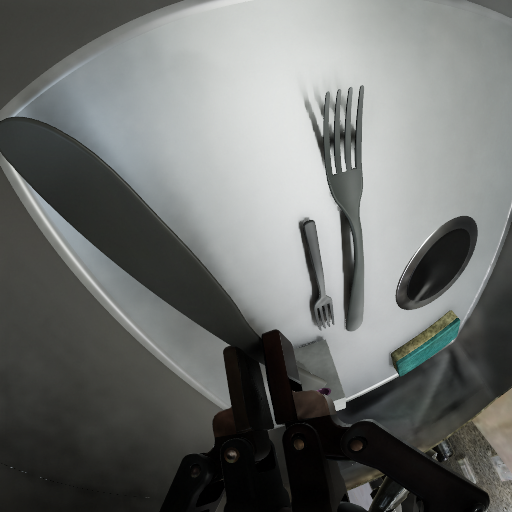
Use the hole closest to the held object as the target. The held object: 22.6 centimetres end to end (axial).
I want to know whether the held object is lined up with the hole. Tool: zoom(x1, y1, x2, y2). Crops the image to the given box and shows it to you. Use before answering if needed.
zoom(270, 330, 370, 430)
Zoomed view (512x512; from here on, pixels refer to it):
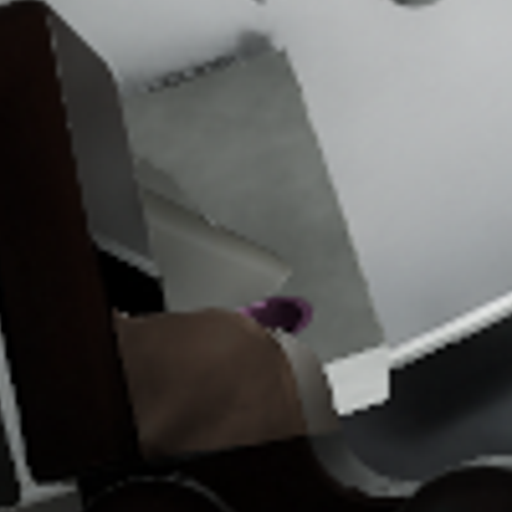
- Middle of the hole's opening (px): (233, 331)
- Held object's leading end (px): (243, 297)
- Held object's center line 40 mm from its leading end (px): (172, 250)
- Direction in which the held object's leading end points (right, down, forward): [0.43, 0.59, 0.69]
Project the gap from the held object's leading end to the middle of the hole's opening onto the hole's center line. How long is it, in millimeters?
Hard to tell from this far: about 0 to 16 mm. A closer look would settle it.
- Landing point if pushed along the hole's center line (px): (244, 297)
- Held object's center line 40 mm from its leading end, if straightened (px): (216, 202)
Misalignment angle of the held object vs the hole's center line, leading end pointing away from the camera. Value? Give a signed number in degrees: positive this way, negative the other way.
6
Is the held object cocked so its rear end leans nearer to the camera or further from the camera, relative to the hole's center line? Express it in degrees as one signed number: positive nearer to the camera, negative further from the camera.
6
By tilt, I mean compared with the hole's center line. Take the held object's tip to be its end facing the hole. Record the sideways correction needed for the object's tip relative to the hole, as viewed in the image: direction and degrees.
Left, 10°
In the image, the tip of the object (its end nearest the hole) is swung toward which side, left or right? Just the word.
right
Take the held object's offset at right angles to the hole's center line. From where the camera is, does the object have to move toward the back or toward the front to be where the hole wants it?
front
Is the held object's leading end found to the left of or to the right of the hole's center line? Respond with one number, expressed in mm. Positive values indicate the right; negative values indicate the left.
3.1
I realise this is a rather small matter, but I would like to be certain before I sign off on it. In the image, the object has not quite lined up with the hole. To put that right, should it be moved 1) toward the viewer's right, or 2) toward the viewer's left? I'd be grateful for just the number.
2
